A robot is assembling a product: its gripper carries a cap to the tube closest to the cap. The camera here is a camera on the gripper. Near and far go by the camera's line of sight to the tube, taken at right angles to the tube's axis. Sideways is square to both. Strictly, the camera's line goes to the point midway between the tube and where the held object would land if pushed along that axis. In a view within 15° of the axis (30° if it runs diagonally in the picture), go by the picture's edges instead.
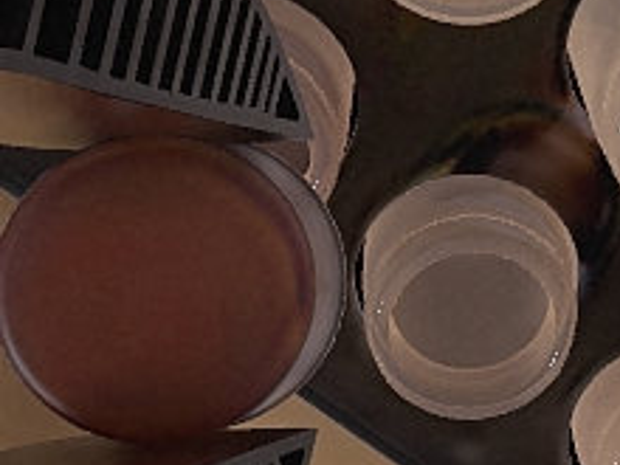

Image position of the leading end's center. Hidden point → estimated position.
(192, 281)
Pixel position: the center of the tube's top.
(215, 164)
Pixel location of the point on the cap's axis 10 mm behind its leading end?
(166, 286)
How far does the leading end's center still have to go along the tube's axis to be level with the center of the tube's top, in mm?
30 mm
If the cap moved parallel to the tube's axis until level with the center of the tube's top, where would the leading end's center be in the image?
(221, 189)
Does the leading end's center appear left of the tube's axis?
no
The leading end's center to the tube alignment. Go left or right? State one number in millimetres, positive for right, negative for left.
-1
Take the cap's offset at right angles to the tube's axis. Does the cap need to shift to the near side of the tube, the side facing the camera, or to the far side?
near
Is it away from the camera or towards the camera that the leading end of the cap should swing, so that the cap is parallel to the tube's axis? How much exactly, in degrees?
15.7° towards
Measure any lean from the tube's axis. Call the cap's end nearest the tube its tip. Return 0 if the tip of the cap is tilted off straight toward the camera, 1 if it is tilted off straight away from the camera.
1
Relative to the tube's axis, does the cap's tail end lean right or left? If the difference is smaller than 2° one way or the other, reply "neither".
left
